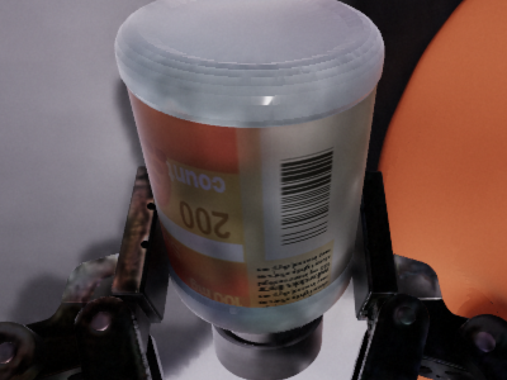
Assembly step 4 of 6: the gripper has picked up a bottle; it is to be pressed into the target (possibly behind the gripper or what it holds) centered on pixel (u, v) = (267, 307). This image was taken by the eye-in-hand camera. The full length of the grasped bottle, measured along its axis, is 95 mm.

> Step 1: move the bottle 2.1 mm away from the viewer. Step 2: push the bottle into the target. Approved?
No. Swing the bottle's back end 11° away from the viewer, pivoting on its leading end. Then make that move, and guide it straight in.
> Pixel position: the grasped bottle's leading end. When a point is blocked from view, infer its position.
(266, 303)
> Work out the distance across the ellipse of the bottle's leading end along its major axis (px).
91 px
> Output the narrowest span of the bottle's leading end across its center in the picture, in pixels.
72 px
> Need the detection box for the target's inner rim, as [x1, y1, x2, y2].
[215, 276, 318, 346]
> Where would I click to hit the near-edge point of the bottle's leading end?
(267, 342)
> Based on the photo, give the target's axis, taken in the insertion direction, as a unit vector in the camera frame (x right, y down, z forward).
[-0.03, 0.87, 0.50]
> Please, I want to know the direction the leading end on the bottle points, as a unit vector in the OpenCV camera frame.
[-0.05, 0.75, 0.65]
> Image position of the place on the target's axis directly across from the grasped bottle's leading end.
(267, 299)
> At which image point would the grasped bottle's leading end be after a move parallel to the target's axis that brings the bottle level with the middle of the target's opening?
(266, 311)
